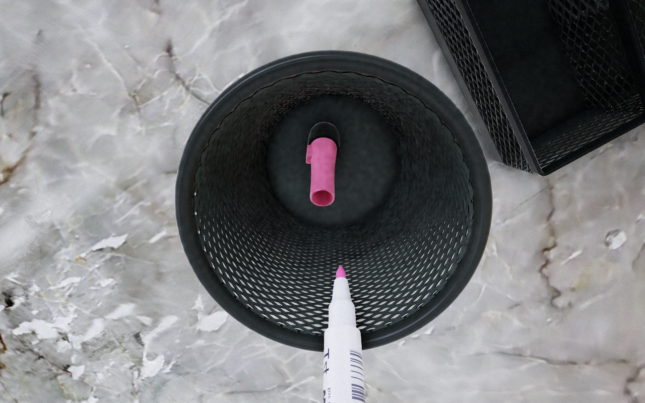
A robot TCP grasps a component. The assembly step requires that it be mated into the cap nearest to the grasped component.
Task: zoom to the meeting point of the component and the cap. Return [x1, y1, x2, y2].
[230, 180, 450, 400]
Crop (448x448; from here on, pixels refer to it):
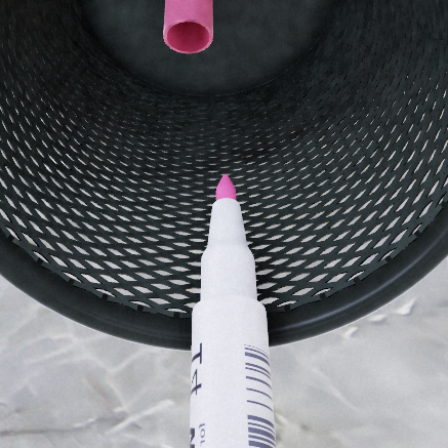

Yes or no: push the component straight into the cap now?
No. Swing the component's back end 5° away from the viewer, pivoting on its leading end. Move the component 7.1 mm to the left. Then guide it straight in.

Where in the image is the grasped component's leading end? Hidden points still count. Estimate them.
(225, 175)

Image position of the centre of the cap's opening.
(188, 37)

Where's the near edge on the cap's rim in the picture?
(187, 21)

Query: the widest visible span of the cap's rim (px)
43 px

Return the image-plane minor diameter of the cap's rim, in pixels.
30 px

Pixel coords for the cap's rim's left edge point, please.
(166, 37)

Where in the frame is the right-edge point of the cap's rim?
(209, 36)

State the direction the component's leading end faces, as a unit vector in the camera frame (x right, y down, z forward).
[0.02, -0.66, 0.75]

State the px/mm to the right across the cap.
4.6

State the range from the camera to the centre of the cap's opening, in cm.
13.1 cm

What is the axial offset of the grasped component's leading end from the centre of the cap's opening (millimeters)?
34.2 mm

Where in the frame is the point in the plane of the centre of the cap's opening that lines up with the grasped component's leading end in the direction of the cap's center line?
(221, 36)

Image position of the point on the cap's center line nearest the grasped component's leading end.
(185, 175)

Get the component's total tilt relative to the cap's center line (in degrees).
5°
